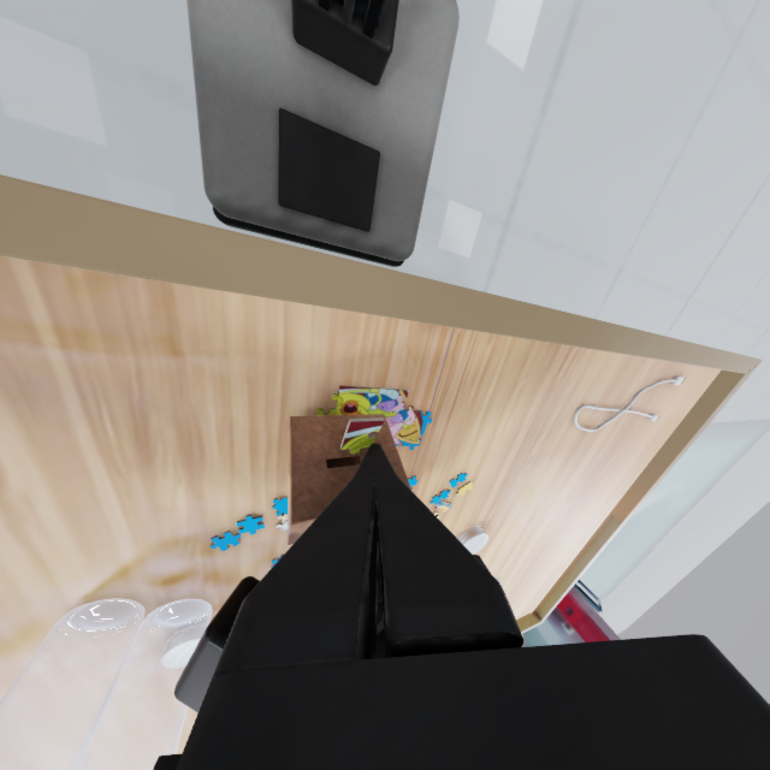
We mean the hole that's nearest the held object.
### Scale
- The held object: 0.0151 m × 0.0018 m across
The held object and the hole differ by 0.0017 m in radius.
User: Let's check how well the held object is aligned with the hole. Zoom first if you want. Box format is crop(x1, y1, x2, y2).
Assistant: crop(290, 380, 420, 510)
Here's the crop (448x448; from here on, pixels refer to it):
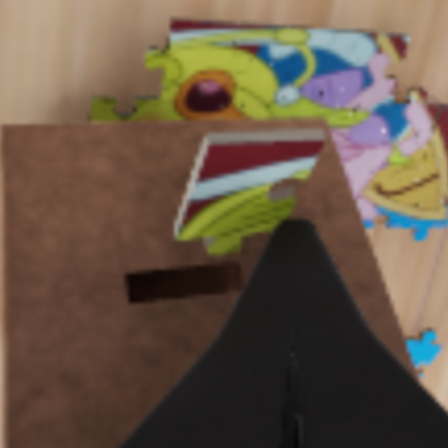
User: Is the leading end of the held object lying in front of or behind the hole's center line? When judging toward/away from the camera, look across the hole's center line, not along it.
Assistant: in front
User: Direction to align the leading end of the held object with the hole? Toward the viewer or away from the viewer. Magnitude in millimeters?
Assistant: 3.6 mm away
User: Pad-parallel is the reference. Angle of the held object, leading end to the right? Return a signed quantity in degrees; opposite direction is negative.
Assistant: -18
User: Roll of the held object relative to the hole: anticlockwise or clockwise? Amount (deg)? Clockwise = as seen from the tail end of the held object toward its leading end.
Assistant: 0 deg
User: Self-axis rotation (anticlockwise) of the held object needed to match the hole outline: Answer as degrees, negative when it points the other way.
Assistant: 0
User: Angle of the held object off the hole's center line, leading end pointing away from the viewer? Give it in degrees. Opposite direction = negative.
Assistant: -1
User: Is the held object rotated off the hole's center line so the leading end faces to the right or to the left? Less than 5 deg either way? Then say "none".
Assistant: none
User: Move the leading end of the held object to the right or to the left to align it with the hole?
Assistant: left
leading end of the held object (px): x=220, y=249
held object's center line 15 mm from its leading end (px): x=247, y=186
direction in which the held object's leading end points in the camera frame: [-0.31, 0.73, 0.61]
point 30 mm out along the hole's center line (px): x=229, y=167
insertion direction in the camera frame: [-0.31, 0.72, 0.62]
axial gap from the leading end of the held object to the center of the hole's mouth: 17.1 mm
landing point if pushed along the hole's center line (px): x=196, y=308
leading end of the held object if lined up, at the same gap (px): x=209, y=221
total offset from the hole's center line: 4.7 mm
